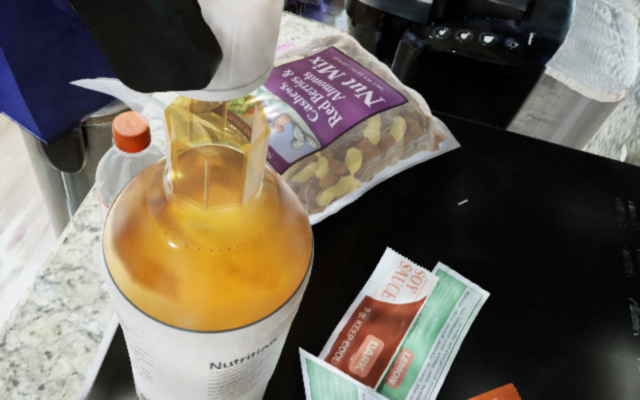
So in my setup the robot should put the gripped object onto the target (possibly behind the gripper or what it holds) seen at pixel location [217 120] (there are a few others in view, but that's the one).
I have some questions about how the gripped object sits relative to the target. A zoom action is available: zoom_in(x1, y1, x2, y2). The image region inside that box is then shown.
zoom_in(70, 0, 310, 240)
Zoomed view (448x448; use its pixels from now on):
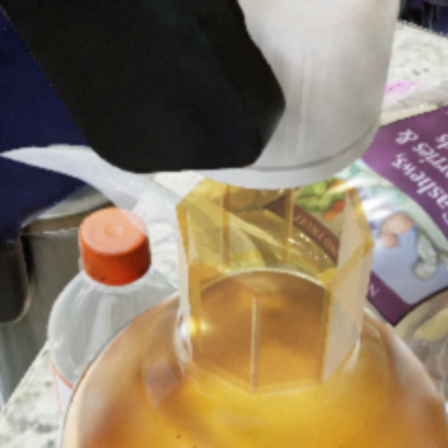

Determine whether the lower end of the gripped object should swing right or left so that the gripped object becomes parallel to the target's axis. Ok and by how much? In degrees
1° right

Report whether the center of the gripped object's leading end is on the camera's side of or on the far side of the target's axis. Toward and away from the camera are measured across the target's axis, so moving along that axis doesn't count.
Far side

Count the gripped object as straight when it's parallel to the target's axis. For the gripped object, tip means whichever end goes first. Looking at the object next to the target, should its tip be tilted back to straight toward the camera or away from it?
Its tip should be tilted back toward the camera.

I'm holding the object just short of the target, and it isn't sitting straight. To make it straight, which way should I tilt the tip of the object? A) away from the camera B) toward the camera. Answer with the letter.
B

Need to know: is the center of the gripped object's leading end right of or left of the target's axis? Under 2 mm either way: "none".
Left

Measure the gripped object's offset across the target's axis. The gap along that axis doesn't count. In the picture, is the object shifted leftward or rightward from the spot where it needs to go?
It's shifted leftward.
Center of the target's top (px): [276, 224]
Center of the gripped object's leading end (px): [258, 94]
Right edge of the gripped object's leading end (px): [383, 108]
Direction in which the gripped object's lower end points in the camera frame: [-0.20, 0.54, 0.82]
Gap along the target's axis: 13.7 mm
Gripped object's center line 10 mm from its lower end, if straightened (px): [261, 27]
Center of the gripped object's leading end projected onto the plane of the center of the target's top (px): [255, 175]
